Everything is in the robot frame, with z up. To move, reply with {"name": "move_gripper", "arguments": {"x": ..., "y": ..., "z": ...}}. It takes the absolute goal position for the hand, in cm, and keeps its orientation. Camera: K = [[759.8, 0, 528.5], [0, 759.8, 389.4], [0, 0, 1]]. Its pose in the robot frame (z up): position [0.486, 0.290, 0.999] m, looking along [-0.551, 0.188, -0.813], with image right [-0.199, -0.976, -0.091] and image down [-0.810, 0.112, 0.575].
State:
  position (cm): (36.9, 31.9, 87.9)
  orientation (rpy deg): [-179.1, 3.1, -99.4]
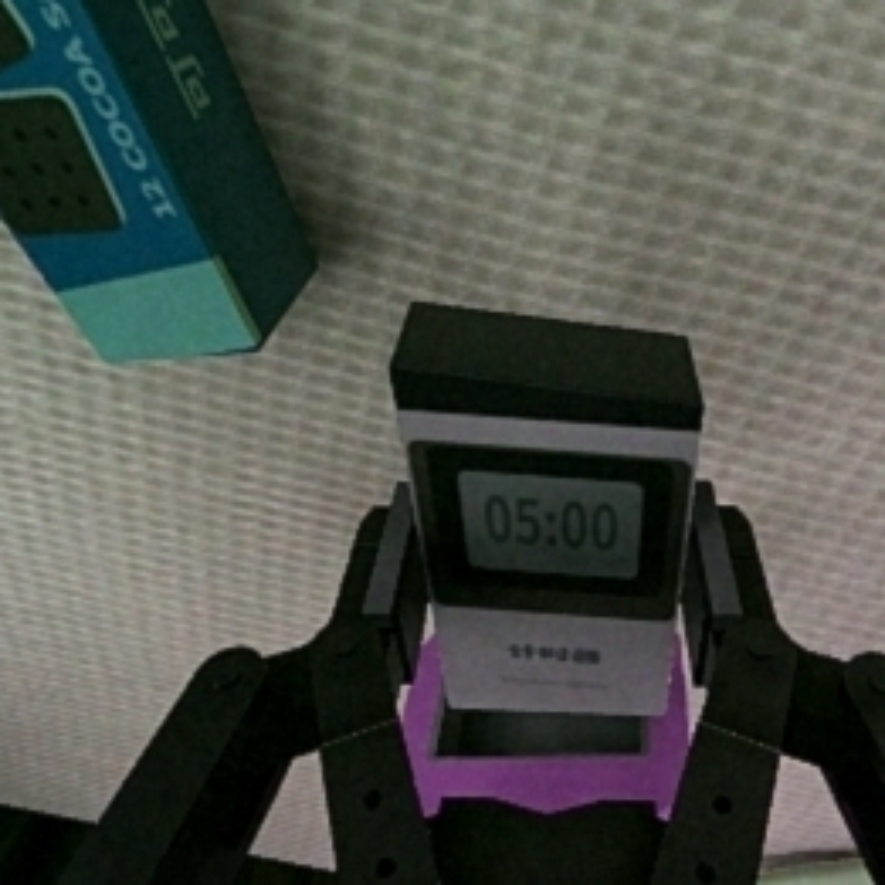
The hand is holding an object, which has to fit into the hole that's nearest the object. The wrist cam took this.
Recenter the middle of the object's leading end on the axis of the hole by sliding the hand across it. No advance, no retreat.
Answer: {"name": "move_gripper", "arguments": {"x": 36.9, "y": 33.0, "z": 87.2}}
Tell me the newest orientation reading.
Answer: [-179.1, 3.1, -99.4]
